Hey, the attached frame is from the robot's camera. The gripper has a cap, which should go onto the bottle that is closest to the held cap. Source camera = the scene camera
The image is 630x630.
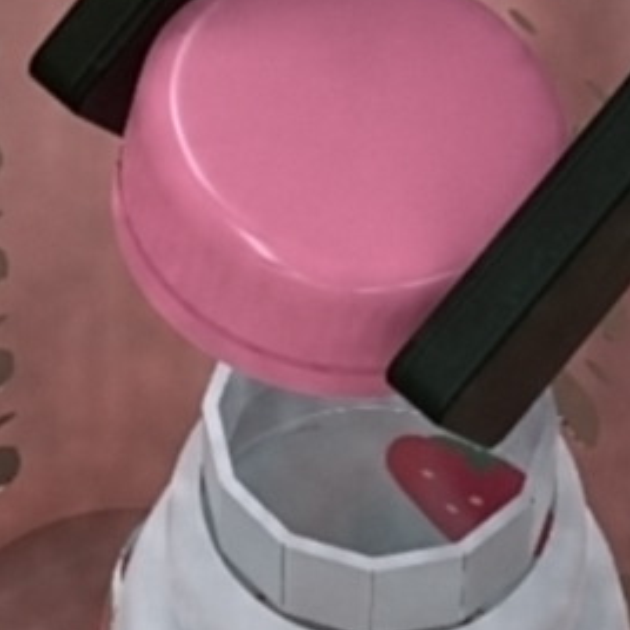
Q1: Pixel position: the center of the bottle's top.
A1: (381,414)

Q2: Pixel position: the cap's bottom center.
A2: (327,218)

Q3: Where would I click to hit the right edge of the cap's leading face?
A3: (541,249)

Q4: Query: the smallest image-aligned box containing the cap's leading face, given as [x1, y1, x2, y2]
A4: [113, 49, 540, 398]

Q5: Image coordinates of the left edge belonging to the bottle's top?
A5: (203,406)

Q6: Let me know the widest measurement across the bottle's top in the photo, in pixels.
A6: 355 px

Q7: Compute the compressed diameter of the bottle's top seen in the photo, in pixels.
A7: 302 px

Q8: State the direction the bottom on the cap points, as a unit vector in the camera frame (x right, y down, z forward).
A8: [-0.14, 0.65, 0.74]

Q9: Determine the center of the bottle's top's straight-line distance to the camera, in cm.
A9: 50.8 cm

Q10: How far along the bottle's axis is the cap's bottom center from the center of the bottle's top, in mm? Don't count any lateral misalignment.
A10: 32 mm

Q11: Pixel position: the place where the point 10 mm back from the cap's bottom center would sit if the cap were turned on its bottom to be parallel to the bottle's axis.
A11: (329,159)

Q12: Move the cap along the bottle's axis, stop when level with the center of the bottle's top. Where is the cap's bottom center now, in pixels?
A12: (322,397)

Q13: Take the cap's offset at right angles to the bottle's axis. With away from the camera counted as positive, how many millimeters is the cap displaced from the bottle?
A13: 2 mm

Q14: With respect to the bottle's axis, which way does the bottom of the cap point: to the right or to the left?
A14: left

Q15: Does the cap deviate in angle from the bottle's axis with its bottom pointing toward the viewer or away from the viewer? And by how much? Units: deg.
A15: toward, 5°

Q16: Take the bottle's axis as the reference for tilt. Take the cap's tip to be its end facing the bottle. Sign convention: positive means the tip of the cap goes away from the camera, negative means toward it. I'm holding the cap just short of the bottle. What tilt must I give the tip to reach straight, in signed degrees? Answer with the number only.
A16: 5

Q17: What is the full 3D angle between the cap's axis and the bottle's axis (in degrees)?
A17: 11°
